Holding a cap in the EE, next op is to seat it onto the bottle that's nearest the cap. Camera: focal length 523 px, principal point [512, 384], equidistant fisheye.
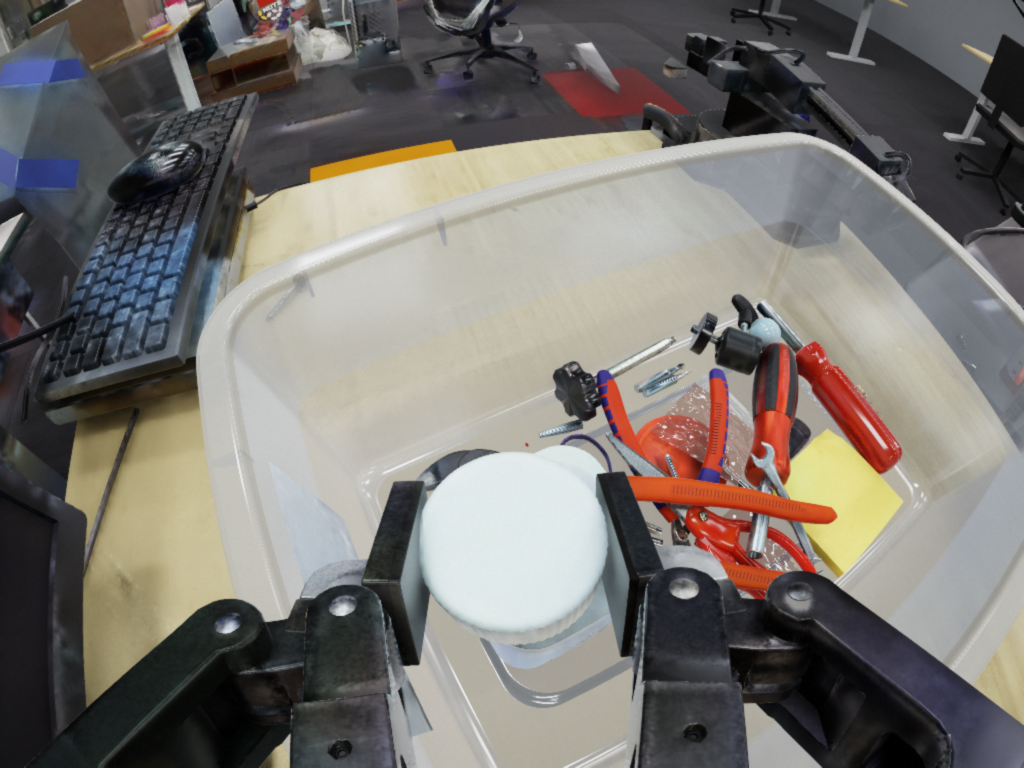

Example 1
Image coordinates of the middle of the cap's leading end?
[516, 561]
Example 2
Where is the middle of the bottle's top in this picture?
[555, 508]
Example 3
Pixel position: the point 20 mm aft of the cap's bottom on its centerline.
[510, 536]
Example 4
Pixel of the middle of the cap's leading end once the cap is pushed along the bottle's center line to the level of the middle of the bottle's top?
[515, 569]
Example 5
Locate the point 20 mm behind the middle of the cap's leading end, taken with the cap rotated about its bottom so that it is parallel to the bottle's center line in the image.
[517, 534]
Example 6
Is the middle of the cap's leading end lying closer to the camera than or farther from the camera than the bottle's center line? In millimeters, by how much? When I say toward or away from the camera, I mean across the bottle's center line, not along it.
closer, 18.1 mm
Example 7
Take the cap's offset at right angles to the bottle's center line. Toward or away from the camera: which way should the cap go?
Away from the camera
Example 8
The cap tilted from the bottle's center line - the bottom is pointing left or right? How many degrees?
right, 3.7 deg
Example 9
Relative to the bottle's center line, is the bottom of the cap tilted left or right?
right
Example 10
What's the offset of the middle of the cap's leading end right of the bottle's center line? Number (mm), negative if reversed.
-7.9
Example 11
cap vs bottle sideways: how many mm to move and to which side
7.9 mm, right
